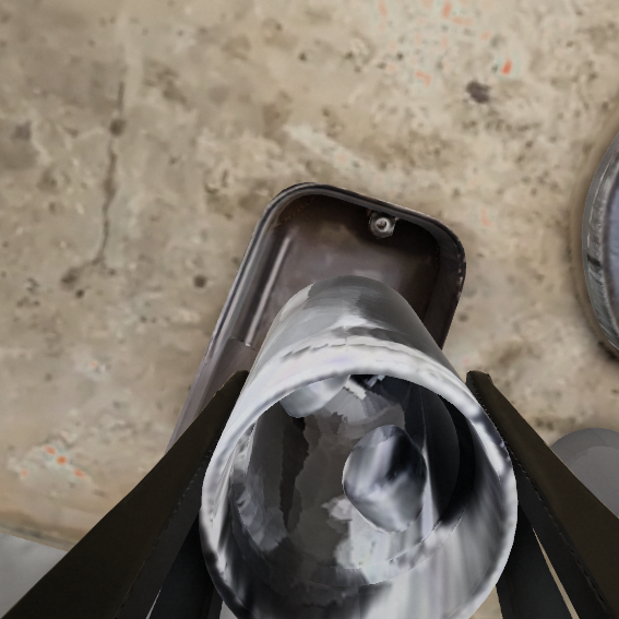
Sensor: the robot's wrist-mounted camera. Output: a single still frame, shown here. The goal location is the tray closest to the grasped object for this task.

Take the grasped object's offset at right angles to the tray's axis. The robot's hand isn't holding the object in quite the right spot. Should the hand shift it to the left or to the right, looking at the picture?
It should shift it to the left.

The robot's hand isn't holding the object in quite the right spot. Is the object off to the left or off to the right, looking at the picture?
It's off to the right.

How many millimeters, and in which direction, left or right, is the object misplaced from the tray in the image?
11.9 mm, right

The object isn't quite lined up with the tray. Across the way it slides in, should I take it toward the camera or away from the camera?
away

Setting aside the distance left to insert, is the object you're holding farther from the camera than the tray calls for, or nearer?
Nearer
